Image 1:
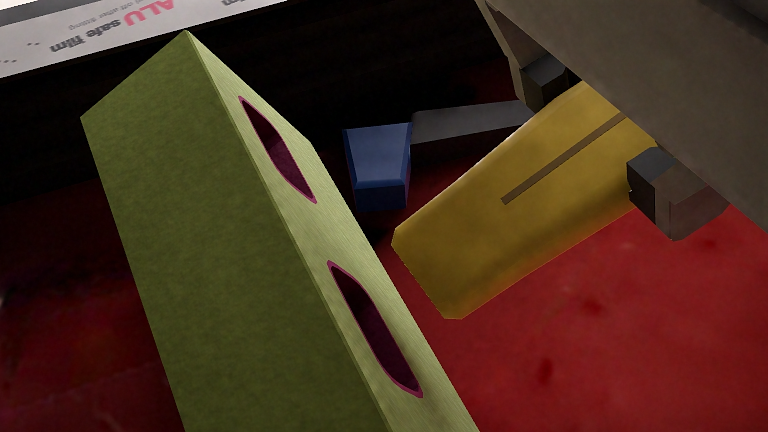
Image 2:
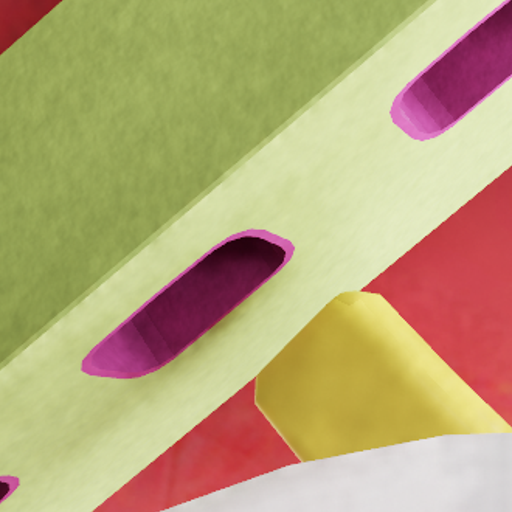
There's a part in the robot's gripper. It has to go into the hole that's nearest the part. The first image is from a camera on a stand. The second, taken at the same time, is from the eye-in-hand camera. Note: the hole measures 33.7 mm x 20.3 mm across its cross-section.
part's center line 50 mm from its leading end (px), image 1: [580, 164]
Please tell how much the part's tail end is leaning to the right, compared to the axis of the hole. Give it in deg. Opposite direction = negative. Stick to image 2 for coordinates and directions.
+6
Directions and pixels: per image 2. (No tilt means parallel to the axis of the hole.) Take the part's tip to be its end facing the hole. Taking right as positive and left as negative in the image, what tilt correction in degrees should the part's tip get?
6°
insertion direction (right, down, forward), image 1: [-0.79, 0.60, 0.14]
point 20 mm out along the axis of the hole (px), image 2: [255, 403]
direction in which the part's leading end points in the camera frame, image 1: [-0.81, 0.58, -0.02]
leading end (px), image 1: [416, 281]
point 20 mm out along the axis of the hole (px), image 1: [443, 275]
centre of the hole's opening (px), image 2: [191, 306]
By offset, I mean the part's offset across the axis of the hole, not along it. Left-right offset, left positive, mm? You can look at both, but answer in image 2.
-12.9 mm
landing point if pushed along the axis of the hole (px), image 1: [378, 309]
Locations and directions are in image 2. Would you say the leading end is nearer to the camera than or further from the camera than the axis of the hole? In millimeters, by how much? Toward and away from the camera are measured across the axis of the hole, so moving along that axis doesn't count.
further, 7.5 mm
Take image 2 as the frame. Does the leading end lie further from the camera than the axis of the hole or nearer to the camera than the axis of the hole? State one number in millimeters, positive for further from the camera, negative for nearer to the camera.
+7.5
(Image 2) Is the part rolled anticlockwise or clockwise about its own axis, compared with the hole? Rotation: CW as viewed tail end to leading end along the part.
anticlockwise
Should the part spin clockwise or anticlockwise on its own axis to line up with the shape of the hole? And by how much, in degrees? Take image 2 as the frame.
clockwise, 7 degrees
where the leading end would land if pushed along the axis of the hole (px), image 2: [269, 280]
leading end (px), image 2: [306, 334]
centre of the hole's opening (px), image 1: [374, 327]
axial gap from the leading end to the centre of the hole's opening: 12.1 mm
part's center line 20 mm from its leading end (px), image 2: [383, 422]
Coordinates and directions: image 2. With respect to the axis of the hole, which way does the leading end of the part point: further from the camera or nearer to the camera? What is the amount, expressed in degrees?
nearer, 7 degrees
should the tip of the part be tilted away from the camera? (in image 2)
yes
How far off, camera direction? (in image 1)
14.7 mm too far from the camera.
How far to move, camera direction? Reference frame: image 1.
14.7 mm toward the camera.
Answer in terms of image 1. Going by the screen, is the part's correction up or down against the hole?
The correction is down on the screen.
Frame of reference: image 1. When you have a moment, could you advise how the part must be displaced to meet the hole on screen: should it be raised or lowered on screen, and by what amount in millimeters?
Lowered, 2.7 mm
